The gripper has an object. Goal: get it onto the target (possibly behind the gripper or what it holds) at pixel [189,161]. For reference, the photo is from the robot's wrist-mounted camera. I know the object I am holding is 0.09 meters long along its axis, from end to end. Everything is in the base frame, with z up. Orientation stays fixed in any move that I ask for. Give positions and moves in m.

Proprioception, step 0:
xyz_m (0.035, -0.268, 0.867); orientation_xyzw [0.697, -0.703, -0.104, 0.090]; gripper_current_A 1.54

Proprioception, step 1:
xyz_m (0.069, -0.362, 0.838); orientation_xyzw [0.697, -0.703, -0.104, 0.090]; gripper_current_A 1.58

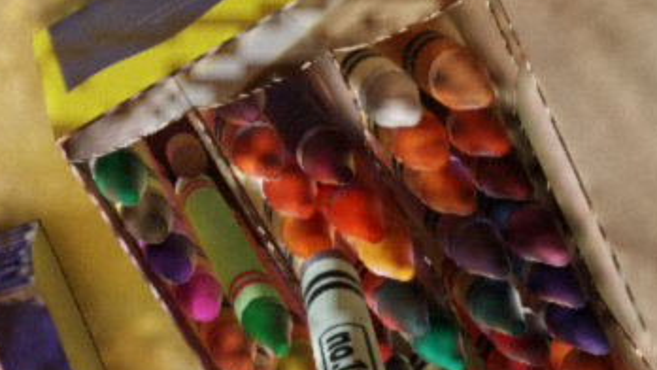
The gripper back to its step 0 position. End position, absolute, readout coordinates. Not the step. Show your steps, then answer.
Now at (0.069, -0.362, 0.838)
Move by (-0.034, 0.094, 0.029)
x: 0.069 - 0.034 = 0.035
y: -0.362 + 0.094 = -0.268
z: 0.838 + 0.029 = 0.867
Final answer: (0.035, -0.268, 0.867)
